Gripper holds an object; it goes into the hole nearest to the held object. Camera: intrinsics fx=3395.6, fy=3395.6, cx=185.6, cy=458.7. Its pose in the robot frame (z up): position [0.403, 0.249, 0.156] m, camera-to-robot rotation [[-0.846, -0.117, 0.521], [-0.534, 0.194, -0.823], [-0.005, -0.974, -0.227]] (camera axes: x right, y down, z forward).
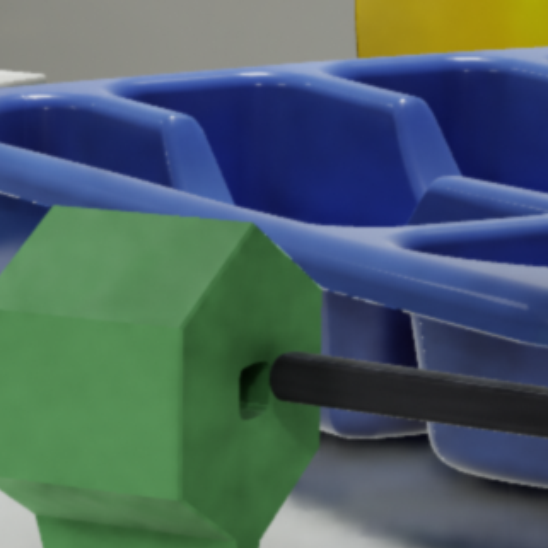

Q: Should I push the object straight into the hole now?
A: No. Tilt the object's rear end 2° up in the image, pivoting on its leading end. Roll it 6° counterclockwise, as seen from its rear end. Shift the object 3.2 mm down in the image and 3.8 mm closer to the camera. Then push it straight in.

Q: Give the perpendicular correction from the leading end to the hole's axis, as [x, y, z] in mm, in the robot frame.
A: [-0.2, 4.4, -2.2]

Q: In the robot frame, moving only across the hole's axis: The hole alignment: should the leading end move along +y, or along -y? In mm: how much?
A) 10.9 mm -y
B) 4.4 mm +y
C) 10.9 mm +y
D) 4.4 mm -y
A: B

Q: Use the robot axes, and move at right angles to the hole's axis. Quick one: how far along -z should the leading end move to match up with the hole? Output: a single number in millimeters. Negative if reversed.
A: 2.2

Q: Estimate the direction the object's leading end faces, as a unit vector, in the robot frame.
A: [1.00, 0.05, 0.04]

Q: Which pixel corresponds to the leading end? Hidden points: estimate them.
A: [278, 374]

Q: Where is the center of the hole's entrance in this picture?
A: [254, 390]

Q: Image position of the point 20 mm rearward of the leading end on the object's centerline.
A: [386, 390]

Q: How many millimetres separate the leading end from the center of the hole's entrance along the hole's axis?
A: 2.2 mm

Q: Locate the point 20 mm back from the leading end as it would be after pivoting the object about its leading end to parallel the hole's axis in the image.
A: [386, 386]

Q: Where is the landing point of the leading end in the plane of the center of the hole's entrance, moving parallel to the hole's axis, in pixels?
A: [267, 372]
